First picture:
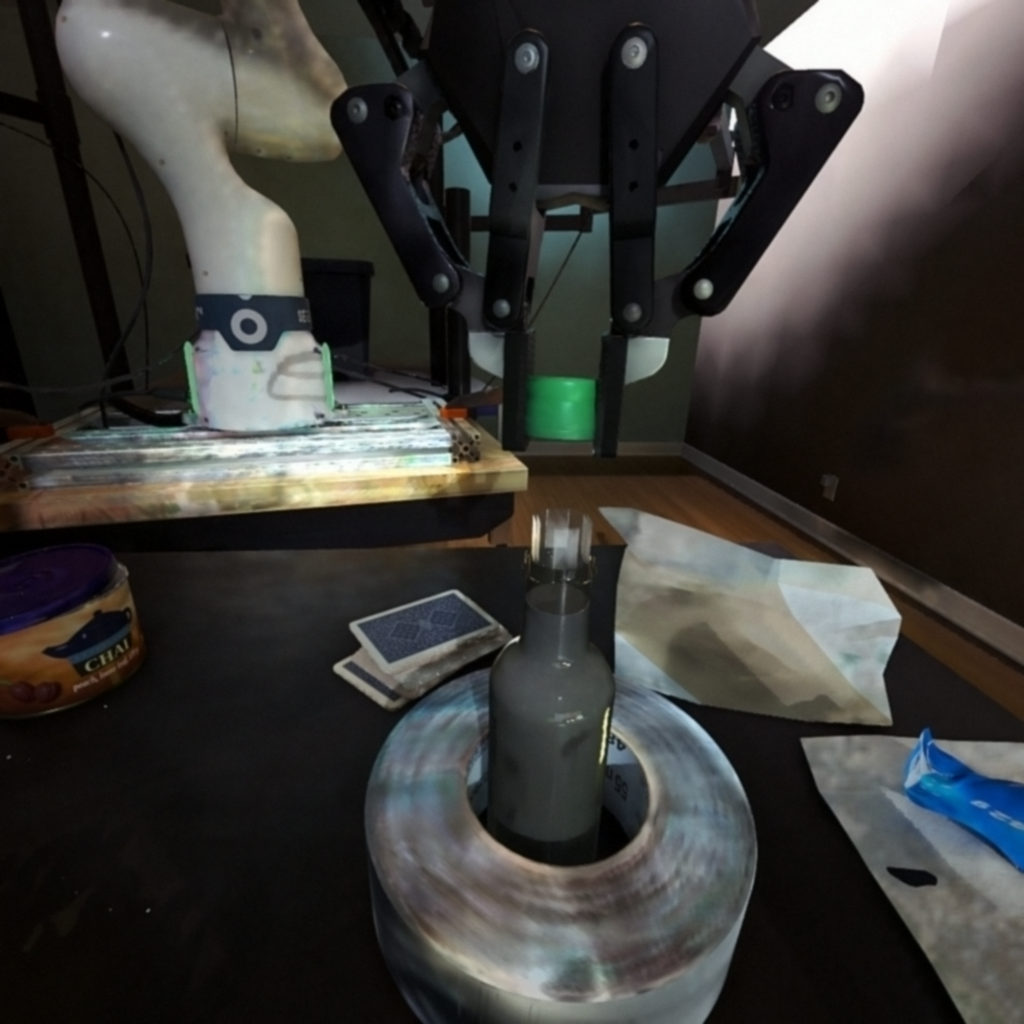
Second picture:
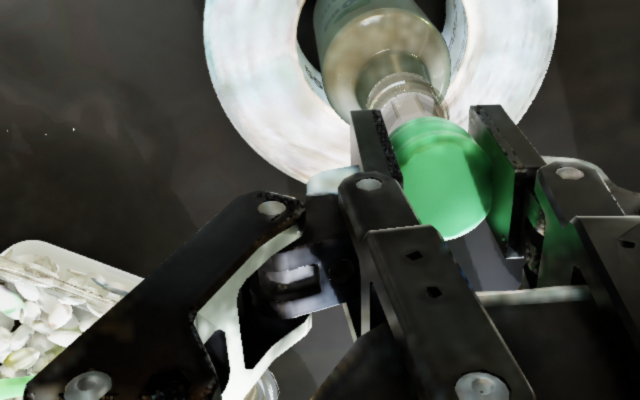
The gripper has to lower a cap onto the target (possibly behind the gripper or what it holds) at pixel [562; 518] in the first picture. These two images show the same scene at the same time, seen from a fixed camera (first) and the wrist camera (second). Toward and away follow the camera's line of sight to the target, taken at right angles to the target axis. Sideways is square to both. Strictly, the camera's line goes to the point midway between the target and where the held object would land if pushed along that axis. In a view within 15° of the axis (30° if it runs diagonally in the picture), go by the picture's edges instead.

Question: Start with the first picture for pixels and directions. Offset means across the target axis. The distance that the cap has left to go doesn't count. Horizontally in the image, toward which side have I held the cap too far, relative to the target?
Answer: The left.
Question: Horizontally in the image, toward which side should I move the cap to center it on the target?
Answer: The right.
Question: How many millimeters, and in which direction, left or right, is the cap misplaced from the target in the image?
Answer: 2.6 mm, left
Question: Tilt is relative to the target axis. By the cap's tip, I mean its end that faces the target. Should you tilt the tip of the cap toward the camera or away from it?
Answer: away
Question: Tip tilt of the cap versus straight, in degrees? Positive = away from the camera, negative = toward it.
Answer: -6°
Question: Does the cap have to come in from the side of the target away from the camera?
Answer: Yes
